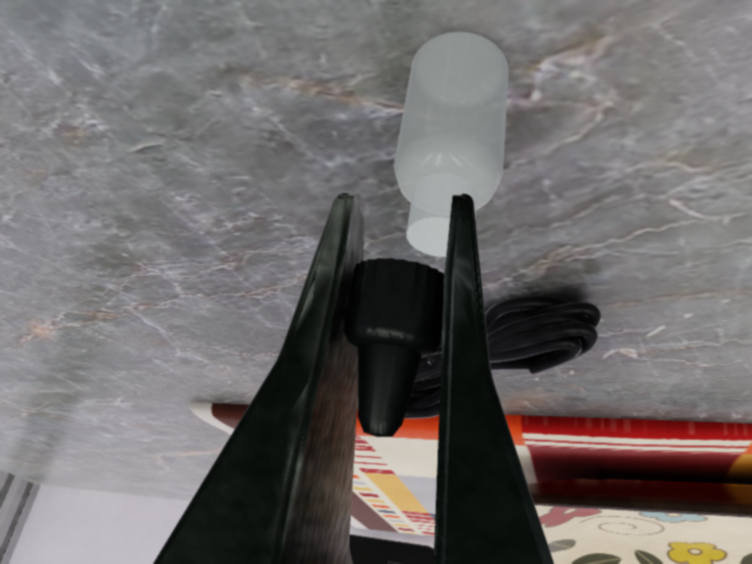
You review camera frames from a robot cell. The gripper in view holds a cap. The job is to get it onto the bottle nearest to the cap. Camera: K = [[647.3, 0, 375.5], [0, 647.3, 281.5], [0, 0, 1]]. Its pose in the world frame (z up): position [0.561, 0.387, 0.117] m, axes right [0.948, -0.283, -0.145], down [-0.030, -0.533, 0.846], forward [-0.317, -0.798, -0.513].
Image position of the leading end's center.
[400, 274]
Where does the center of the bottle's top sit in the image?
[439, 237]
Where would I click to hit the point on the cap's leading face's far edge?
[400, 287]
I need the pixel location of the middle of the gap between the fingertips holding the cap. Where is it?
[412, 228]
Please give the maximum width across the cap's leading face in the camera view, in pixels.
94 px
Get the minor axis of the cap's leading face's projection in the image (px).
29 px
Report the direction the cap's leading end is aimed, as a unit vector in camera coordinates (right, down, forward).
[0.14, -0.95, 0.29]
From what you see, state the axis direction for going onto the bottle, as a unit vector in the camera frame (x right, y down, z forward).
[0.14, -0.85, 0.51]
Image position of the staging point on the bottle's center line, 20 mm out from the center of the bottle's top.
[428, 340]
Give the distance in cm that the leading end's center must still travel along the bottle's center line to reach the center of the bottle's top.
1.03 cm
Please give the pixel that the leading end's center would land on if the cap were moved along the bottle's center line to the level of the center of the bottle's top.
[408, 223]
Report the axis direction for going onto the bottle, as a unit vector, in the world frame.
[0.00, 0.00, -1.00]
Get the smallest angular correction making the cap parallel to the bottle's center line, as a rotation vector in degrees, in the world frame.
[-14, 4, 0]
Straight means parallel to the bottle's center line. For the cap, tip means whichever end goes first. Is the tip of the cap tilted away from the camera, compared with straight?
No
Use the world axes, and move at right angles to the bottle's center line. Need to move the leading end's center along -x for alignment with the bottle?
no
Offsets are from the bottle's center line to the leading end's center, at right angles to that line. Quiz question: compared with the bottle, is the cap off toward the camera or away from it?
Toward it
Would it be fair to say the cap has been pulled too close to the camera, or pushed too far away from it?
pulled
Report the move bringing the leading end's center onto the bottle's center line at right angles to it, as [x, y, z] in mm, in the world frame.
[4.5, -4.6, 0.0]
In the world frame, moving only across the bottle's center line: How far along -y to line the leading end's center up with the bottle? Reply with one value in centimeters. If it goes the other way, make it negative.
0.46
